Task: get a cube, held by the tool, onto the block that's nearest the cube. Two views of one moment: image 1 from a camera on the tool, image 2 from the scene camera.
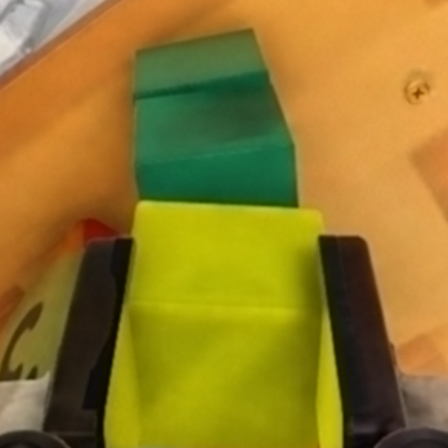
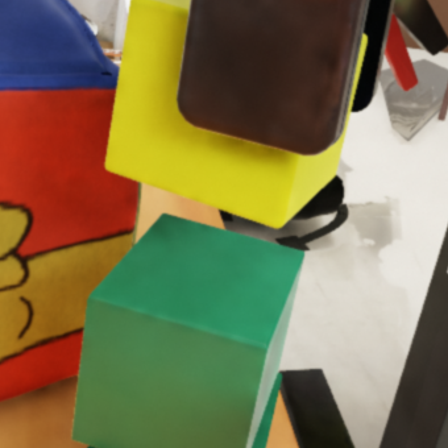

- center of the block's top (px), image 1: [222, 222]
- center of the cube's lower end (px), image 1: [225, 277]
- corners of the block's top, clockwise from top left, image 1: [131, 163], [296, 142], [304, 276], [155, 295]
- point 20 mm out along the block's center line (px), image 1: [231, 285]
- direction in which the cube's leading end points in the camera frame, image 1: [0.00, -0.55, 0.84]
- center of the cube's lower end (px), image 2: [230, 174]
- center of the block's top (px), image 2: [208, 269]
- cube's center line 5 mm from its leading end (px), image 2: [236, 146]
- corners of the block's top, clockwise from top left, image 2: [162, 209], [306, 250], [268, 348], [84, 293]
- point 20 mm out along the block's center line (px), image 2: [227, 165]
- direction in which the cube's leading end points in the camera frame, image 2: [-0.23, 0.95, 0.21]
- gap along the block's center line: 18 mm
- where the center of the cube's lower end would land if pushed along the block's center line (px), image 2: [212, 268]
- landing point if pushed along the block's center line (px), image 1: [217, 221]
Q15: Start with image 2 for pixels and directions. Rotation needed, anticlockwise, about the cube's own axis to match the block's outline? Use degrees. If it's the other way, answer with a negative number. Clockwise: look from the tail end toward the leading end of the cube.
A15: 8
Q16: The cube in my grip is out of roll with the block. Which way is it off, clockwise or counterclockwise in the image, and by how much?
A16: Clockwise, by 8°.
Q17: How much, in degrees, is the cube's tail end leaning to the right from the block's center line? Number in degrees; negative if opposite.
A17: 1
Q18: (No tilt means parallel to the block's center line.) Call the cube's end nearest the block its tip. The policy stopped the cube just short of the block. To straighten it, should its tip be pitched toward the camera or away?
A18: Its tip should be pitched away from the camera.
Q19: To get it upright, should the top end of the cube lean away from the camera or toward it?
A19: toward
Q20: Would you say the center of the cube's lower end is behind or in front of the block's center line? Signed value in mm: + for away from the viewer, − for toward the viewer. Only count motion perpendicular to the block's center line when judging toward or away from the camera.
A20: 1
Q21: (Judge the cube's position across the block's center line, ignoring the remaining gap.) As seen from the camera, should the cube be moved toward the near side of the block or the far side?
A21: near
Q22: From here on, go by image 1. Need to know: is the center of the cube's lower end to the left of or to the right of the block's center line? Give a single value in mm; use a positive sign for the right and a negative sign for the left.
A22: -1
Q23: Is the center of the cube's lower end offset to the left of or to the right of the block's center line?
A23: left
